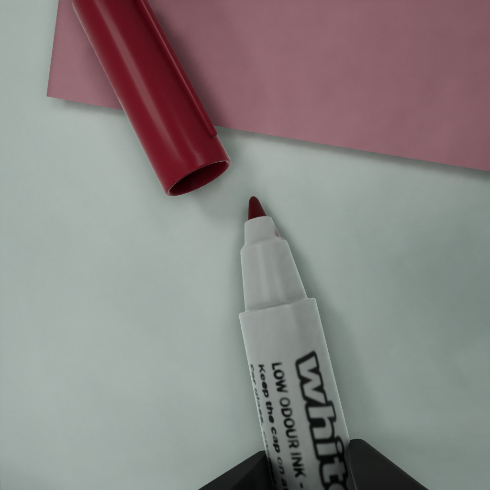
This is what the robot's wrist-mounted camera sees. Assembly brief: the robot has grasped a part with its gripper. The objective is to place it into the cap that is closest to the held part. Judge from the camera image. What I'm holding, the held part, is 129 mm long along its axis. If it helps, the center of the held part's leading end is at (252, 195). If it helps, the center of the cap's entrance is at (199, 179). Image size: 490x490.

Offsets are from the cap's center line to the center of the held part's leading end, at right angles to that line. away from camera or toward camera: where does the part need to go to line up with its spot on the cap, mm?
toward camera, 5 mm

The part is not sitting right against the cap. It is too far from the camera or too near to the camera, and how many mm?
Too far from the camera, by 5 mm.

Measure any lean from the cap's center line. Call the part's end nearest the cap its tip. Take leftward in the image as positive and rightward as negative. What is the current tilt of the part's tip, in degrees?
-15°

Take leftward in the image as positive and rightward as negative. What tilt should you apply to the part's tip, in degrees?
15°

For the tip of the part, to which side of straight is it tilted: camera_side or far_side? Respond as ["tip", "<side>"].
["tip", "far_side"]

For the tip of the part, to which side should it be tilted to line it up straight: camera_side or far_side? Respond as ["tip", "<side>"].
["tip", "camera_side"]
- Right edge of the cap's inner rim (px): (228, 163)
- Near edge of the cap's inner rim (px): (193, 172)
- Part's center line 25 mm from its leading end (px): (276, 305)
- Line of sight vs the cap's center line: 76°
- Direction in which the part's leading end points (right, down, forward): [-0.20, -0.96, 0.20]
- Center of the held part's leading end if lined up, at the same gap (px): (216, 211)
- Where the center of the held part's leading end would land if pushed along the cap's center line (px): (236, 164)
